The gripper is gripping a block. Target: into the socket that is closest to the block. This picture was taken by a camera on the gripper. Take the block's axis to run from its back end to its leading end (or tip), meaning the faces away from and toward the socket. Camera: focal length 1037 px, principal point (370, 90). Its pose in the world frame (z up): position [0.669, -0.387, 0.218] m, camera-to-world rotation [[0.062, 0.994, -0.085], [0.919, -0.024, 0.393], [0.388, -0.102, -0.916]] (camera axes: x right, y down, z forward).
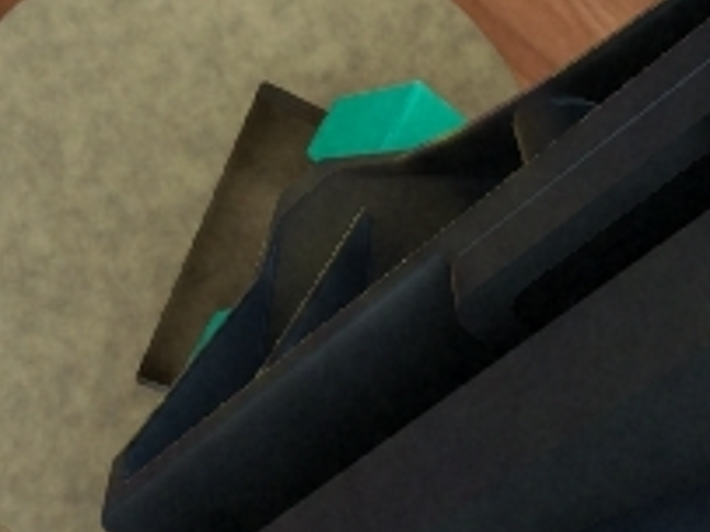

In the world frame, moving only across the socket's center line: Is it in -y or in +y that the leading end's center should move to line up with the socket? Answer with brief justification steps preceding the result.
Move down in the image ≈ -1.2 mm, along [0.97, -0.23, 0.00]
Move away from the camera ≈ -6.3 mm, along [0.23, 0.97, 0.00]
y: -1.2 × -0.23 + -6.3 × 0.97 = -5.8 mm
Answer: -y
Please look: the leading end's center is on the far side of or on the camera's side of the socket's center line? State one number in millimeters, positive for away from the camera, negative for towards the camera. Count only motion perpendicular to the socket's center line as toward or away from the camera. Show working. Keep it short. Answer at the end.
Leading end at (319, 269), socket at (271, 255)
Gap along the axis ≈ 10.9 mm
Pushed straight in, it lands at (300, 266)
Its miss has a component of 30.2 px away from the camera
Scale that way ≈ 4.8 px/mm
Offset = 30.2 / 4.8 = 6.3 mm
Answer: 6.3
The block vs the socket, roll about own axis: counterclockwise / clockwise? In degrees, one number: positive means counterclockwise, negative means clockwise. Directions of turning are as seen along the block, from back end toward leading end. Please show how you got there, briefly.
Across its leading end, its midline runs from (241, 416) to (389, 137)
Matched to the socket, that would run from (262, 426) to (371, 126)
So it's rolled about 9° clockwise
Answer: -9
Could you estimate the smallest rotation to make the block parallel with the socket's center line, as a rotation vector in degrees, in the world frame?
[8, 0, 0]
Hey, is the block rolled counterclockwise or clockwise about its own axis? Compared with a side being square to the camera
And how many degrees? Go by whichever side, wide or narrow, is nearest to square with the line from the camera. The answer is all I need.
25 deg clockwise
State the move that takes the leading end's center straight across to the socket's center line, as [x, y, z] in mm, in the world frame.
[-2.6, -5.9, 0.0]
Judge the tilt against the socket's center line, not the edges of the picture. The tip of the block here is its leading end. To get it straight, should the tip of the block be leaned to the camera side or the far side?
Lean it 8° to the far side.
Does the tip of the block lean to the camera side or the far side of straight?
It leans to the camera side, by 8°.
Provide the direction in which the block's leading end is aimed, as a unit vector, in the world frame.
[0.00, -0.15, -0.99]
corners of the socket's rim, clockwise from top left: (262, 79), (394, 143), (282, 436), (133, 382)
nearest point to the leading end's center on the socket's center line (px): (289, 257)
